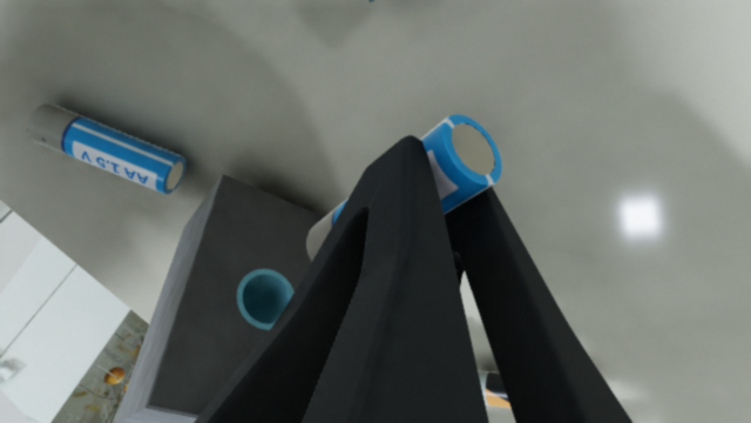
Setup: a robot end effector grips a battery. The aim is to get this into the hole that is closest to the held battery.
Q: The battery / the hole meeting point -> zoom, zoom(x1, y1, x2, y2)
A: zoom(220, 150, 490, 420)
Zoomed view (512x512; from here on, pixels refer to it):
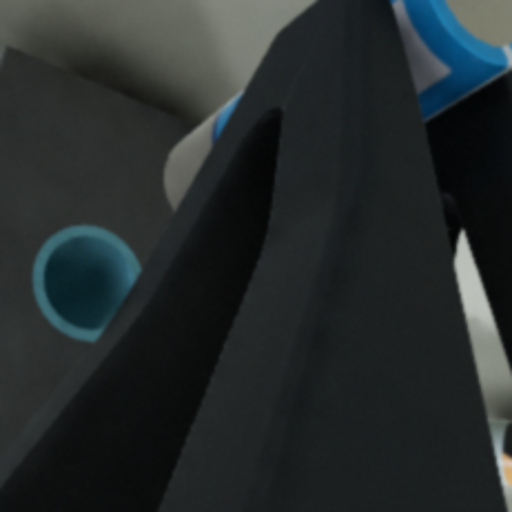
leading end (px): [206, 191]
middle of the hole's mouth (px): [90, 281]
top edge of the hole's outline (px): [95, 236]
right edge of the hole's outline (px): [134, 291]
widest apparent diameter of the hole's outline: 97 px
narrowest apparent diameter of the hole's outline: 87 px
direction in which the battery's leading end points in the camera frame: [-0.56, 0.41, 0.72]
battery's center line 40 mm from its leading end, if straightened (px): [406, 45]
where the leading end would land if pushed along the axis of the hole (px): [97, 271]

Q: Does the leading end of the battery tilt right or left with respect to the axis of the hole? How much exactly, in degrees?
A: 0 degrees

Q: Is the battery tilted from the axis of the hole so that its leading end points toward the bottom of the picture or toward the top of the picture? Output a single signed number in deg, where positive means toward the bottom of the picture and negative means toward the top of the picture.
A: 0

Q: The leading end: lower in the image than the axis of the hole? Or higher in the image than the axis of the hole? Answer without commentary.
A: higher

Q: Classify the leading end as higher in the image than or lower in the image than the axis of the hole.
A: higher
